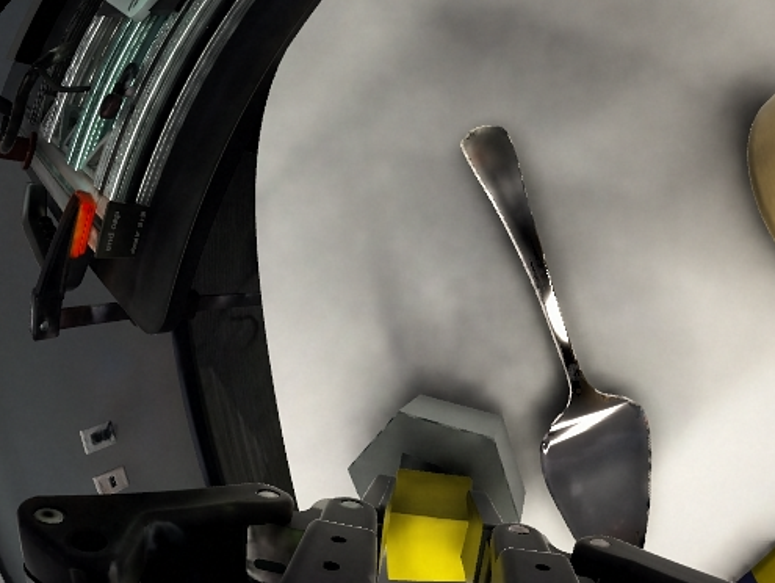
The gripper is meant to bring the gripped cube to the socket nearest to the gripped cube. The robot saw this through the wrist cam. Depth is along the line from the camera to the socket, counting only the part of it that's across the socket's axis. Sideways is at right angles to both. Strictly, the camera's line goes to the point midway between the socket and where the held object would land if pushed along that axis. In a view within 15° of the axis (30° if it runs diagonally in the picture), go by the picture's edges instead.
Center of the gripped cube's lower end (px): [434, 504]
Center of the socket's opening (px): [429, 497]
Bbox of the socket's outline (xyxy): [392, 454, 469, 533]
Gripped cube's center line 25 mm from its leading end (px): [427, 544]
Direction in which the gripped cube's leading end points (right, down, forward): [0.04, -0.22, 0.97]
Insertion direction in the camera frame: [0.24, -0.16, 0.96]
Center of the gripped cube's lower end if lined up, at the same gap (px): [426, 502]
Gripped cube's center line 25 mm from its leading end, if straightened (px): [412, 539]
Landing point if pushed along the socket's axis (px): [436, 499]
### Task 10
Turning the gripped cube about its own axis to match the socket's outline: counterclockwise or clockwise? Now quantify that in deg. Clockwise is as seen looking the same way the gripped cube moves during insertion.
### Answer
Clockwise, 9°
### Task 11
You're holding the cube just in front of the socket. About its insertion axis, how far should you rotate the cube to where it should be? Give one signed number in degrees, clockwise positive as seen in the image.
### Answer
+9°
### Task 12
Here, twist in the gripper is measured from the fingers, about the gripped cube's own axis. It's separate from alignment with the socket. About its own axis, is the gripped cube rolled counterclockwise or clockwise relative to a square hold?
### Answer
Counterclockwise
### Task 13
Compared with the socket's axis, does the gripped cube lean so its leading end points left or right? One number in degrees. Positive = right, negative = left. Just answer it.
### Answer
-12
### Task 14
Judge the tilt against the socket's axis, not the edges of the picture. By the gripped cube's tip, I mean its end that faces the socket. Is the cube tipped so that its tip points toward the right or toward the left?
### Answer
Its tip points toward the left.
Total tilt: 12°
